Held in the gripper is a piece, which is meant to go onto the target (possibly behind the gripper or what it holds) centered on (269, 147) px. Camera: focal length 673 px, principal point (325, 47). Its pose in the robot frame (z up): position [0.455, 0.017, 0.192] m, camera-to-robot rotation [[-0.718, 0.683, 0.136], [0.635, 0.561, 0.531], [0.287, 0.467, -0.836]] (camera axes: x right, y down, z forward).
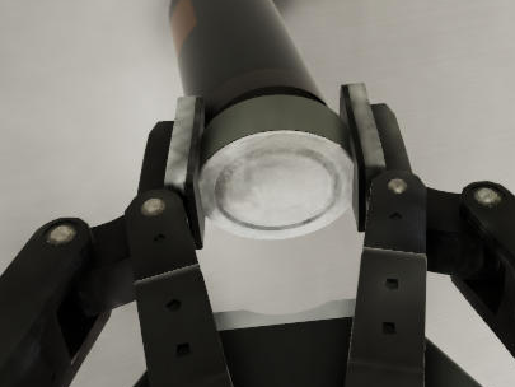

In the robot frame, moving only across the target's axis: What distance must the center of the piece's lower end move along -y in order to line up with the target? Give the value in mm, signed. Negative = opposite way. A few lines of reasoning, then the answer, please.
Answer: Move right ≈ -1.1 mm, along [-0.89, 0.46, 0.00]
Move farther from the camera ≈ 6.2 mm, along [0.46, 0.89, 0.00]
y: -1.1 × 0.46 + 6.2 × 0.89 = 5.0 mm
Answer: -5.0

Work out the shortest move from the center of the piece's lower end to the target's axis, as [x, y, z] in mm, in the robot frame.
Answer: [3.8, 5.0, 0.0]

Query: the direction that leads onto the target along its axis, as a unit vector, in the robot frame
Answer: [0.00, 0.00, -1.00]

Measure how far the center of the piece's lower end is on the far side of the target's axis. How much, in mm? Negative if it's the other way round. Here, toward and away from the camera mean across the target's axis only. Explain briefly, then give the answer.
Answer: Leading end at (275, 151), target at (269, 147)
Gap along the axis ≈ 10.3 mm
Pushed straight on, it lands at (266, 129)
Its miss has a component of 17.8 px closer to the camera
Scale that way ≈ 2.85 px/mm
Offset = 17.8 / 2.85 = 6.2 mm
Answer: -6.2

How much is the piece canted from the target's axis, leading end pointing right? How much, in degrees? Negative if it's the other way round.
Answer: 12

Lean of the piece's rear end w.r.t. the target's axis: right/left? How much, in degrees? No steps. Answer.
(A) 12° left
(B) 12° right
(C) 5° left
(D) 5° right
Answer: A

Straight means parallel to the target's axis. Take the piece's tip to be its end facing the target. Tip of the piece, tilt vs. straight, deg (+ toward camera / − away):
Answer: 7°
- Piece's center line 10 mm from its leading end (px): (277, 181)
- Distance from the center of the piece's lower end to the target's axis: 6.3 mm
